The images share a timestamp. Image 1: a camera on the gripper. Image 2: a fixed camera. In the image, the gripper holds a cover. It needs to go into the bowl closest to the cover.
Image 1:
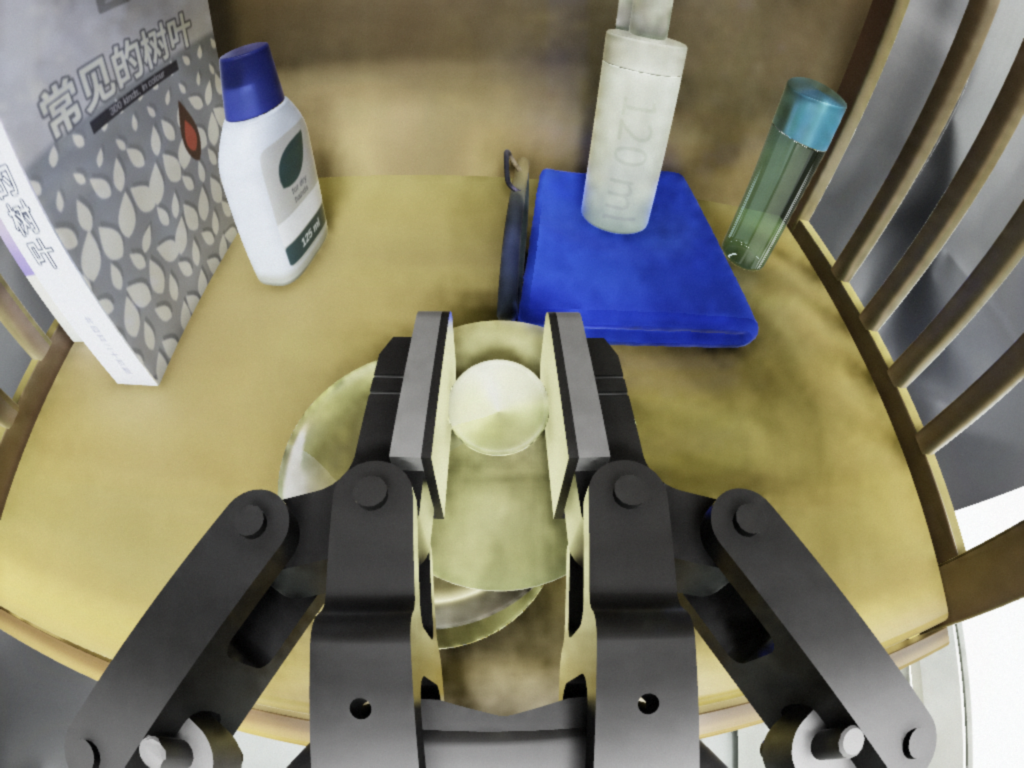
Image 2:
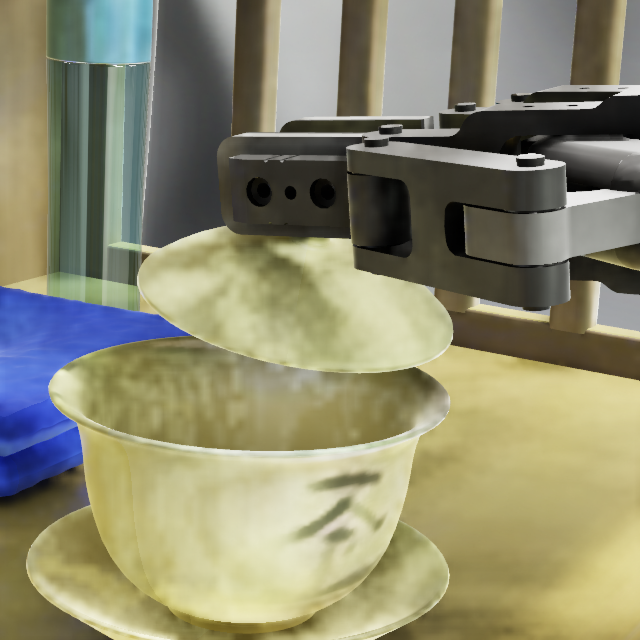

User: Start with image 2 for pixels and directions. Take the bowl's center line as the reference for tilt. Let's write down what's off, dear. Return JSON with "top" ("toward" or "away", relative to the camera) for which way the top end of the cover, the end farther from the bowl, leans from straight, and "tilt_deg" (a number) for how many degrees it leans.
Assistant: {"top": "toward", "tilt_deg": 9}
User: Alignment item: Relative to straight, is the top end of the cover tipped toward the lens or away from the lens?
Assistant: The top end is tipped 9° toward the lens.
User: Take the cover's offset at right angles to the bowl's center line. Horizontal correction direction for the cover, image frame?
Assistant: left
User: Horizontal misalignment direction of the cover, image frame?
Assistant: right
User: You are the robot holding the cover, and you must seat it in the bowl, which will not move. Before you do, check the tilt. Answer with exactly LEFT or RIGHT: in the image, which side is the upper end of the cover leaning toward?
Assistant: RIGHT
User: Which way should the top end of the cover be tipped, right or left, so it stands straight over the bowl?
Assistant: It should be tipped left.
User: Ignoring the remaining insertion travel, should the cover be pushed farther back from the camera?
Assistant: No.
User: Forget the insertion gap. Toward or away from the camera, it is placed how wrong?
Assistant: Too far away from the camera
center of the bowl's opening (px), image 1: (421, 472)
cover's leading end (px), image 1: (499, 445)
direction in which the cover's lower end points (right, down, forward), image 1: [-0.02, 0.41, 0.91]
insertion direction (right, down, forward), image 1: [-0.08, 0.57, 0.82]
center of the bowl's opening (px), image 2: (249, 389)
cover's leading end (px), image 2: (296, 302)
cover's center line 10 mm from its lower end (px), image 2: (303, 263)
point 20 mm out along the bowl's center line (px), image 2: (252, 303)
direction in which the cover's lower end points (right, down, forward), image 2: [-0.19, 0.91, 0.38]
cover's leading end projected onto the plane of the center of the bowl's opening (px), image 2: (292, 368)
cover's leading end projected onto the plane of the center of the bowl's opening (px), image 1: (496, 470)
